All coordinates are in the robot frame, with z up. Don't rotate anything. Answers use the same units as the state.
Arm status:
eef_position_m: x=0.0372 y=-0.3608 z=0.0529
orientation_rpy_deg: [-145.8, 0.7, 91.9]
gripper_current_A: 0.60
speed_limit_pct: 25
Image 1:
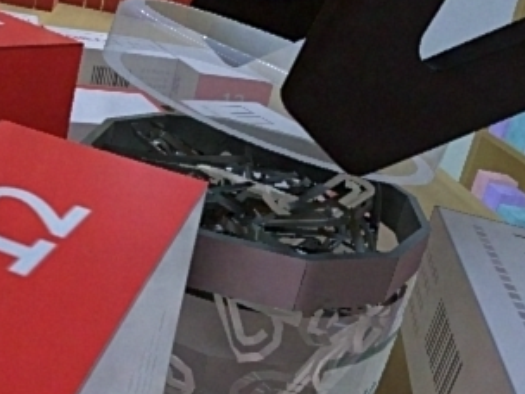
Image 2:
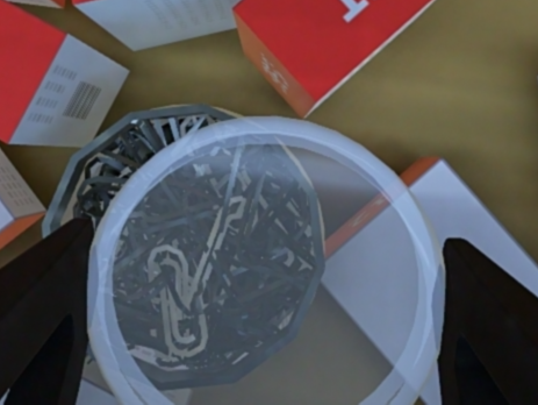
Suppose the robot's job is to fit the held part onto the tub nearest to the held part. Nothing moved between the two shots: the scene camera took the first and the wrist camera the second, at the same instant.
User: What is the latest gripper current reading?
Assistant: 0.60 A
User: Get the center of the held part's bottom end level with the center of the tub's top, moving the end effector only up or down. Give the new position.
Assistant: x=0.0372 y=-0.3608 z=0.0472
